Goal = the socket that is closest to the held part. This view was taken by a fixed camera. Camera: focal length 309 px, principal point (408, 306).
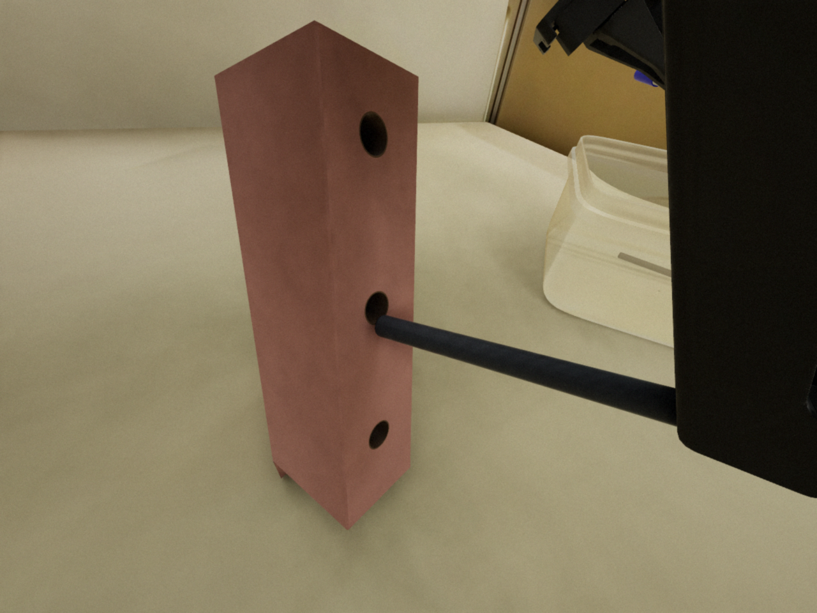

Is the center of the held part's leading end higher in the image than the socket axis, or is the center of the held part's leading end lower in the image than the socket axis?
Lower
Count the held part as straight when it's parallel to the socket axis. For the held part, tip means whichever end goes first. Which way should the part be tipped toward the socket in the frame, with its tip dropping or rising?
rising
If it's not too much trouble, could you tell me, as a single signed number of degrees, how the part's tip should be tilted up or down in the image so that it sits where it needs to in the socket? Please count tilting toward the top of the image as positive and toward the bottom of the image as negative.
+1.9°
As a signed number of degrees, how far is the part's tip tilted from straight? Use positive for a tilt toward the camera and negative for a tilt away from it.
+3.5°
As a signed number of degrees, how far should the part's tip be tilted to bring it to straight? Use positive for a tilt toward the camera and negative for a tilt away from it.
-3.5°
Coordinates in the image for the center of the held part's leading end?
(381, 325)
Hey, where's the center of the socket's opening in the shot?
(377, 308)
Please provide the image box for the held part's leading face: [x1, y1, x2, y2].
[374, 314, 388, 336]
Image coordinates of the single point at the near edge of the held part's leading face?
(374, 323)
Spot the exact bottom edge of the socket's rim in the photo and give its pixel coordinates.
(372, 323)
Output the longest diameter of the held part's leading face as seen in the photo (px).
23
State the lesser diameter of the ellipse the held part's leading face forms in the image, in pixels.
13
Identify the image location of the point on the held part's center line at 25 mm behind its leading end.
(475, 351)
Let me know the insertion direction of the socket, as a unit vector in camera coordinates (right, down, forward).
[-0.79, -0.20, 0.58]
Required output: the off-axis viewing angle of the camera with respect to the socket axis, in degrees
48.8
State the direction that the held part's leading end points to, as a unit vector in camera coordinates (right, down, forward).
[-0.83, -0.18, 0.53]
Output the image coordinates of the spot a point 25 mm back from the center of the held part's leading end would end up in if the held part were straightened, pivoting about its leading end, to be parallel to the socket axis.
(472, 354)
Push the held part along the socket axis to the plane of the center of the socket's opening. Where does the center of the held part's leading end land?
(374, 323)
